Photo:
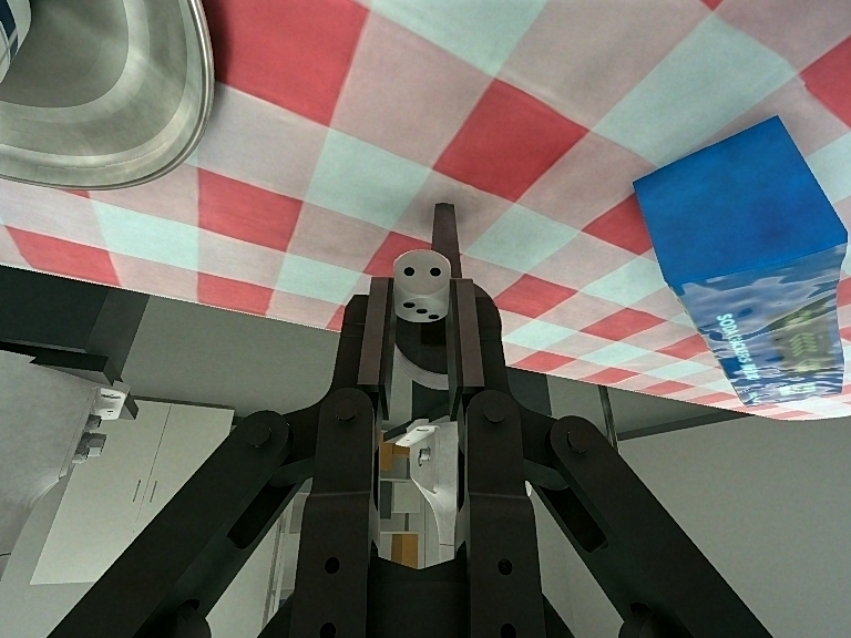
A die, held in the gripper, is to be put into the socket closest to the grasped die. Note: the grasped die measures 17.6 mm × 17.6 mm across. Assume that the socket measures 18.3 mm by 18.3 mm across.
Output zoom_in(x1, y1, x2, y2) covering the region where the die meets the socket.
zoom_in(300, 200, 500, 400)
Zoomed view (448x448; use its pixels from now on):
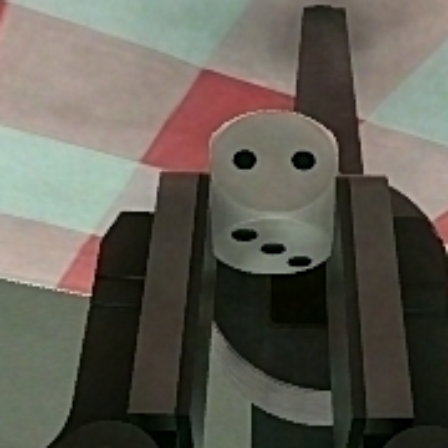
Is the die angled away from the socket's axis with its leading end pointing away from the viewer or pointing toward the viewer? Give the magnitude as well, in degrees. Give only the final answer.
0 degrees
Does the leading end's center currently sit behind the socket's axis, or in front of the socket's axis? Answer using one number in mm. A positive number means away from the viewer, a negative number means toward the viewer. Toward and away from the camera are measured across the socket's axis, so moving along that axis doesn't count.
1.7
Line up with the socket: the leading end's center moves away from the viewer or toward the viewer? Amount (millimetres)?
1.7 mm toward
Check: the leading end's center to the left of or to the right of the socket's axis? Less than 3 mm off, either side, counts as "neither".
Left
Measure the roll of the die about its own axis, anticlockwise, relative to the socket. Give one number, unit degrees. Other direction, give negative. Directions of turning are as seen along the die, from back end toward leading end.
1
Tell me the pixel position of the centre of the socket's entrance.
[327, 272]
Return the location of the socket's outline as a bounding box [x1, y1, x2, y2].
[269, 221, 386, 326]
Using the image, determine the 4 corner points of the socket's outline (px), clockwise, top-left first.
[271, 221], [382, 224], [386, 326], [269, 323]
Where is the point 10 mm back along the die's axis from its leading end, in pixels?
[272, 189]
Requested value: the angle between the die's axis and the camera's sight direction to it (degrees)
29
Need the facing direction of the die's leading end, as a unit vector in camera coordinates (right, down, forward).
[-0.03, 0.45, 0.89]
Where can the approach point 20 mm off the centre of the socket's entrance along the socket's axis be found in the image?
[338, 209]
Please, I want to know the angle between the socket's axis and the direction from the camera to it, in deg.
27
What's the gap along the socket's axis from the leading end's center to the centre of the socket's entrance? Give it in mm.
10.5 mm
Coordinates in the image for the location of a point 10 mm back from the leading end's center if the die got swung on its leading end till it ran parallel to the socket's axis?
[272, 189]
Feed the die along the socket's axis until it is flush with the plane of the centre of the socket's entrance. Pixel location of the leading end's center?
[269, 256]
